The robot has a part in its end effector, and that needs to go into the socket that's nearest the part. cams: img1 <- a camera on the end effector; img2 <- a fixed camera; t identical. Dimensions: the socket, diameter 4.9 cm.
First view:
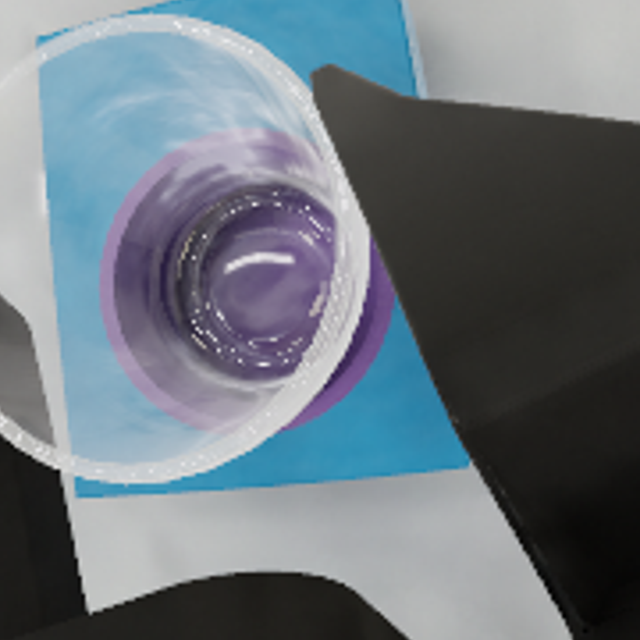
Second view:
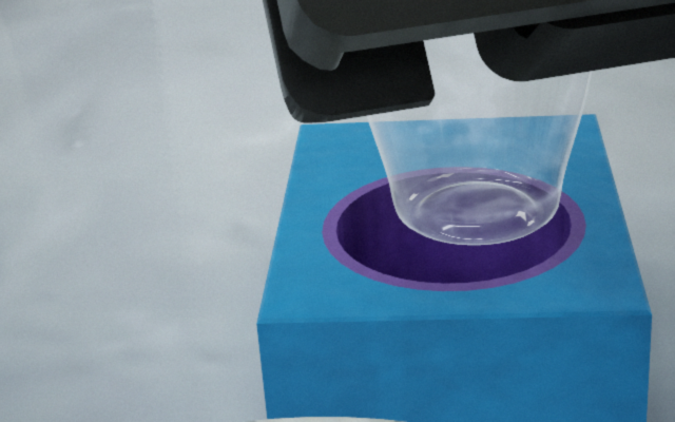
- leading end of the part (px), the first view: (263, 283)
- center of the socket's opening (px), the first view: (239, 280)
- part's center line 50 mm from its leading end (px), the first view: (145, 247)
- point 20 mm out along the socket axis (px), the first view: (201, 270)
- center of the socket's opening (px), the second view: (452, 223)
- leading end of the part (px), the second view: (476, 213)
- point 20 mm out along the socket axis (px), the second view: (450, 136)
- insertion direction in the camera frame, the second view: [0.07, 0.89, 0.46]
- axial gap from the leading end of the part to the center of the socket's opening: 3.0 mm
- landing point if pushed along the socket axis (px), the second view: (476, 226)
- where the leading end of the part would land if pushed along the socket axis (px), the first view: (267, 284)

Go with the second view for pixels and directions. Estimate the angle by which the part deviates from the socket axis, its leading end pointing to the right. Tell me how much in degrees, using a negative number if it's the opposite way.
0

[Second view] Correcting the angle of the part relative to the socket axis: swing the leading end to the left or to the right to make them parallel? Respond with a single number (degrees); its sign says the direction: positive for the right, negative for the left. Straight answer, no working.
0

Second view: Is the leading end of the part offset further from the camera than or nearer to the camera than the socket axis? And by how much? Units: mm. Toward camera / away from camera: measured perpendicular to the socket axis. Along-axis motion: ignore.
nearer, 1.3 mm

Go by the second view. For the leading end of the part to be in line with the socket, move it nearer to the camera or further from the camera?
further

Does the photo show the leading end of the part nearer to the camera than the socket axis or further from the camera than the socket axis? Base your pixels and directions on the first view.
nearer

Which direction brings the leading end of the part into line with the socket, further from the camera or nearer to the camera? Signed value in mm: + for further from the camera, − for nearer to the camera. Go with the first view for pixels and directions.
5.1
